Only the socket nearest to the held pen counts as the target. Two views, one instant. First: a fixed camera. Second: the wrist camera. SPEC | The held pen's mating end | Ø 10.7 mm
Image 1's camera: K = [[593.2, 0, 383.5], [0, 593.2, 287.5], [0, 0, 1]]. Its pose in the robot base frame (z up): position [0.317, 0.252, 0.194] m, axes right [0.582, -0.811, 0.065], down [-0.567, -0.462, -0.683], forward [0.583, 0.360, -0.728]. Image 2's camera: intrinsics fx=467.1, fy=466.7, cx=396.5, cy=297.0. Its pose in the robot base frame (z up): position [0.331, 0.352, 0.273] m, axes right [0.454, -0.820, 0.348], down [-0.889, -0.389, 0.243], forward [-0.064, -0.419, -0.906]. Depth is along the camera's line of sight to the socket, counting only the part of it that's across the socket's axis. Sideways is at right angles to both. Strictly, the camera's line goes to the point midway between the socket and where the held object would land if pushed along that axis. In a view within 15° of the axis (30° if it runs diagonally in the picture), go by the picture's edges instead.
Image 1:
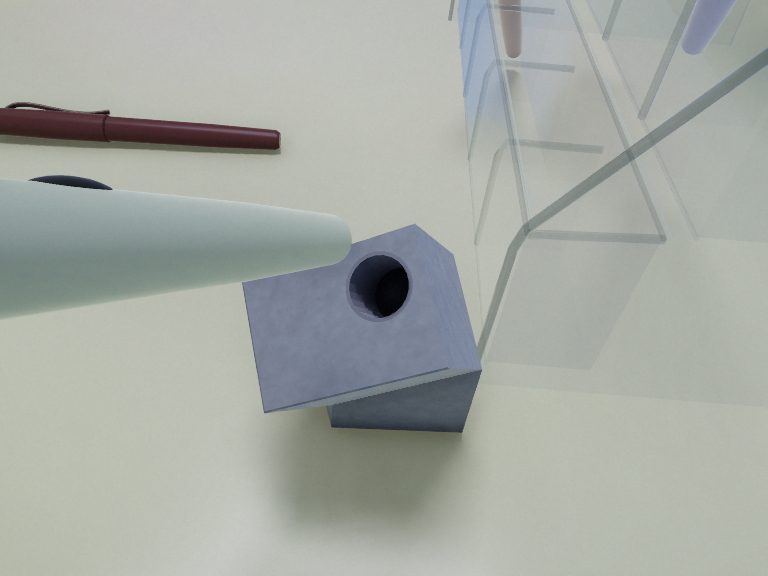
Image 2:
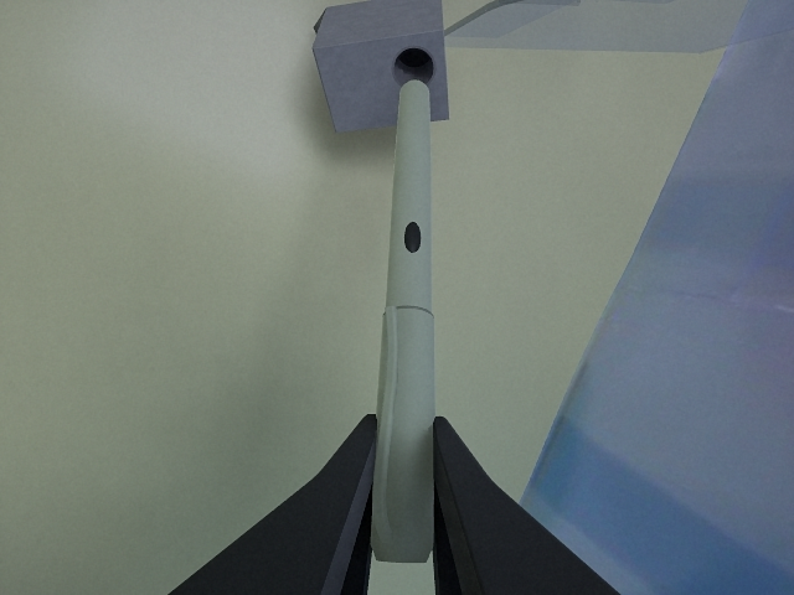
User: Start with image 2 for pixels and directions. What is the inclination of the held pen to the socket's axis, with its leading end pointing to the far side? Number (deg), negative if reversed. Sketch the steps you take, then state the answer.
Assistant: Leading end at (414, 89)
50 mm back along its center line: (411, 208)
If it were straight, that would be at (411, 179)
The difference has a component of 31.3 px to the far side
At about 2.85 px/mm, that's 31.3 / 2.85 = 11.0 mm
Its tail end leans asin(11.0 / 50) = 13° that way, so its leading end points to the near side
Final answer: -13

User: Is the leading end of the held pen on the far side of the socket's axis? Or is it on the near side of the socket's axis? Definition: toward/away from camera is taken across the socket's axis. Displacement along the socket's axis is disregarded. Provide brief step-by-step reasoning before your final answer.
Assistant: Image 2: leading end at (414, 89), socket at (413, 68)
Image 1: leading end at (332, 239), socket at (378, 286)
Let g be the gap along the axis, d the offset away from image 2's camera, and s the offset to the right in image 2
s ≈ 0.7 mm
In image 2 it looks 6.3 mm out along the axis: 0.42 g + 0.91 d = 6.3
In image 1 it looks 12.0 mm out along the axis: 0.37 g - 0.41 d - 0.83 s = 12.0
Solving: g = 27.6 mm, d = -5.8 mm
Final answer: near side
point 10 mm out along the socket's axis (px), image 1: (363, 280)
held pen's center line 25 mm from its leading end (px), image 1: (270, 241)
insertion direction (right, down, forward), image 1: [0.34, 0.13, 0.93]
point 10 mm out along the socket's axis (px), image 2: (413, 81)
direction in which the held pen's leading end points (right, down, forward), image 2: [0.04, -0.89, 0.45]
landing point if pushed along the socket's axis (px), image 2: (416, 53)
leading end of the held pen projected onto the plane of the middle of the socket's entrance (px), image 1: (379, 263)
